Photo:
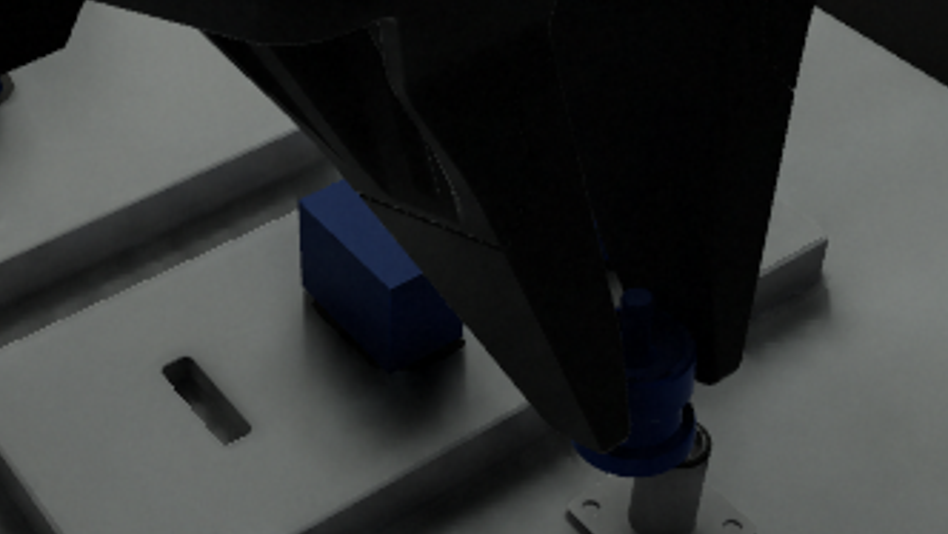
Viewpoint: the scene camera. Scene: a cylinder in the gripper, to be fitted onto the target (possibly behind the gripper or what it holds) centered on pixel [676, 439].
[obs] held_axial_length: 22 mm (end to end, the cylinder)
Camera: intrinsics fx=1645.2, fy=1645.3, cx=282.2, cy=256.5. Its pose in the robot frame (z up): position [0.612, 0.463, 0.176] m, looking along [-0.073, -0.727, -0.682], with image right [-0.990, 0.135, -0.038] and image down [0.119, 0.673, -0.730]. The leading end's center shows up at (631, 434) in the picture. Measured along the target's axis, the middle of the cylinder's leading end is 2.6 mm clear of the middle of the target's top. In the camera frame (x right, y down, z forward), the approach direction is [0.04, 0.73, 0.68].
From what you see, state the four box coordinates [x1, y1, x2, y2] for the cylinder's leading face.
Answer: [569, 389, 694, 480]
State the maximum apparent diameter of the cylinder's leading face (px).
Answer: 126 px
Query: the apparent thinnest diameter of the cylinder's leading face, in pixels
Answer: 90 px
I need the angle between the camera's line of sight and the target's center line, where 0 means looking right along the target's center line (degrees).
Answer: 41.7°
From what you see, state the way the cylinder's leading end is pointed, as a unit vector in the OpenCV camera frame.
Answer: [0.11, 0.75, 0.65]
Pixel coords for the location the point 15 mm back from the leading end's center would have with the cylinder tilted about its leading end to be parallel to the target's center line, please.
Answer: (646, 346)
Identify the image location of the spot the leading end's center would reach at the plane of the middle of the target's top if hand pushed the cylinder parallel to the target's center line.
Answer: (629, 448)
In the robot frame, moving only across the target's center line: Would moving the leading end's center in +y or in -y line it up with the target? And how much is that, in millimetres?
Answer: -y, 0.5 mm
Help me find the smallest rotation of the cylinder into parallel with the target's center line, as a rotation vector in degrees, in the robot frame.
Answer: [-3, -4, 0]
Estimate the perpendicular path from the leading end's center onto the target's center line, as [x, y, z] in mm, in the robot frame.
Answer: [-5.9, -0.5, 0.0]
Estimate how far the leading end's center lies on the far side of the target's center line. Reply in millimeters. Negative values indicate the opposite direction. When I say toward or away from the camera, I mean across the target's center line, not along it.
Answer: -2.9
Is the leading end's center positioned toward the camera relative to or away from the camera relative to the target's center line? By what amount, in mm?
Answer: Toward, 2.9 mm
